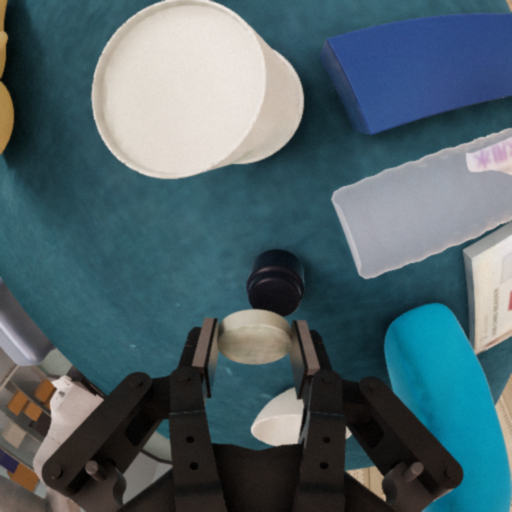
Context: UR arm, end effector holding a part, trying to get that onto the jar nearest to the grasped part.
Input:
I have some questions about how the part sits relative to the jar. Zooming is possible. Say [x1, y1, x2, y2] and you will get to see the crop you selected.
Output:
[190, 230, 330, 370]
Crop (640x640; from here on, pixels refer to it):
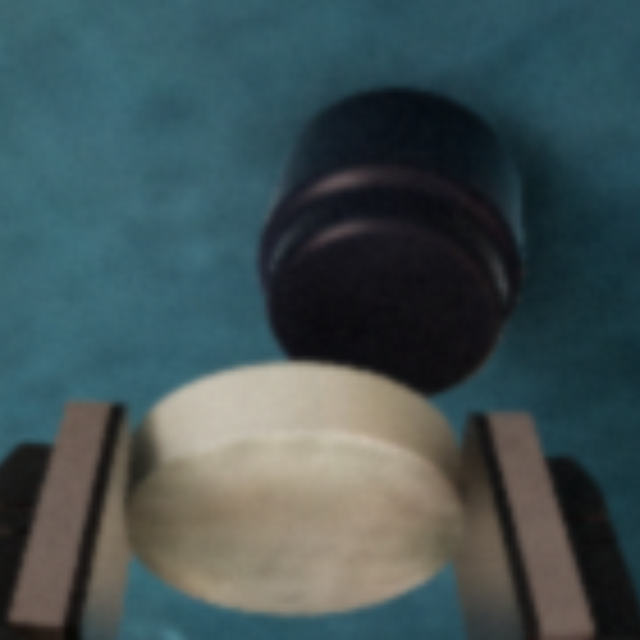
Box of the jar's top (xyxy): [265, 223, 501, 406]
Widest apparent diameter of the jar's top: 238 px
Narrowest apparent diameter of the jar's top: 182 px

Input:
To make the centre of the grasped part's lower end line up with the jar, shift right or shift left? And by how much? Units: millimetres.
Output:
Right, 8.2 mm
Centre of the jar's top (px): (382, 320)

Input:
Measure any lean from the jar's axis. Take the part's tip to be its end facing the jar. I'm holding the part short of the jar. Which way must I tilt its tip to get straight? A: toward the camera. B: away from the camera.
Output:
B

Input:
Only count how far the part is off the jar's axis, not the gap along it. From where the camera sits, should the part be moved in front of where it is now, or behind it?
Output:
behind

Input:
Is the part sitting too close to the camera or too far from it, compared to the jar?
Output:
Too close
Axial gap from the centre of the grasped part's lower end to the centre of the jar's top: 32.6 mm
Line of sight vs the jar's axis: 39.9°
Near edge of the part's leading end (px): (312, 359)
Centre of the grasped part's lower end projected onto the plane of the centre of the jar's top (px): (328, 299)

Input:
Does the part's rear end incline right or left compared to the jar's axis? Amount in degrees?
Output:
Right, 9.1°

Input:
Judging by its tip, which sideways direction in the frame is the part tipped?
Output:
Left
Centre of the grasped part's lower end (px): (294, 465)
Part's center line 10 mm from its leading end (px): (294, 535)
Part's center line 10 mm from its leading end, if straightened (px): (281, 527)
